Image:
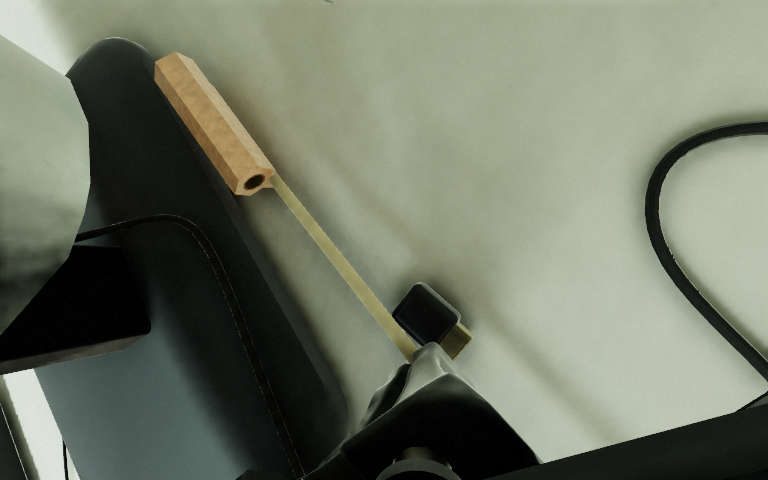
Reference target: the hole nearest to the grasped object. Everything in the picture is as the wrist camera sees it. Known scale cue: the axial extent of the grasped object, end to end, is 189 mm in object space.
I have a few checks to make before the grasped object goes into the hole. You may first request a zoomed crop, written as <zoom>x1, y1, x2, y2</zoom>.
<zoom>220, 160, 330, 270</zoom>
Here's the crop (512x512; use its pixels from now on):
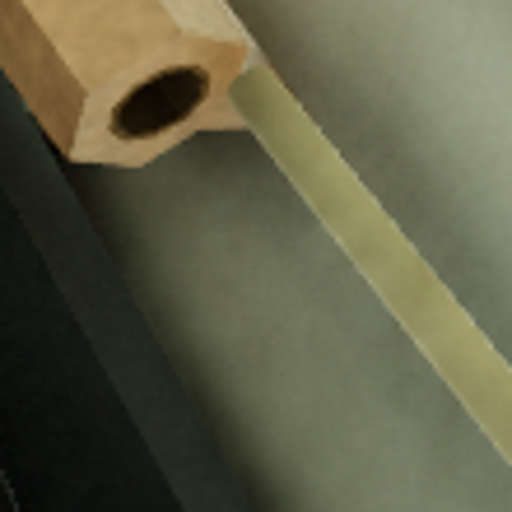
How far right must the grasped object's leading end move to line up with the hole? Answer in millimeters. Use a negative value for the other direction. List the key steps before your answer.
Leading end at (249, 85), hole at (160, 102)
Gap along the axis ≈ 0.7 mm
Pushed straight in, it lands at (244, 78)
Its miss has a component of 82.6 px right
Scale that way ≈ 12.51 px/mm
Offset = 82.6 / 12.51 = 6.6 mm
Answer: -6.6
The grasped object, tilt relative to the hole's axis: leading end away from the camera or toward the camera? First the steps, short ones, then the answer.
If it were straight, the grasped object would be seen about 62° from end-on
It's seen about 57° from end-on
Its rear end leans 62 - 57 = 5° toward the camera, so its leading end points away from the camera
Answer: away
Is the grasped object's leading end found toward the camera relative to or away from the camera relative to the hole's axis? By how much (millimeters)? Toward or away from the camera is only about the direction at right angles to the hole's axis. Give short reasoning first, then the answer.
Leading end at (249, 85), hole at (160, 102)
Gap along the axis ≈ 0.7 mm
Pushed straight in, it lands at (244, 78)
Its miss has a component of 26.9 px away from the camera
Scale that way ≈ 6.09 px/mm
Offset = 26.9 / 6.09 = 4.4 mm
Answer: away, 4.4 mm
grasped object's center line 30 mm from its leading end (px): (457, 348)
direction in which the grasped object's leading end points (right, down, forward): [-0.62, -0.73, 0.31]
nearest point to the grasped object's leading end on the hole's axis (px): (165, 109)
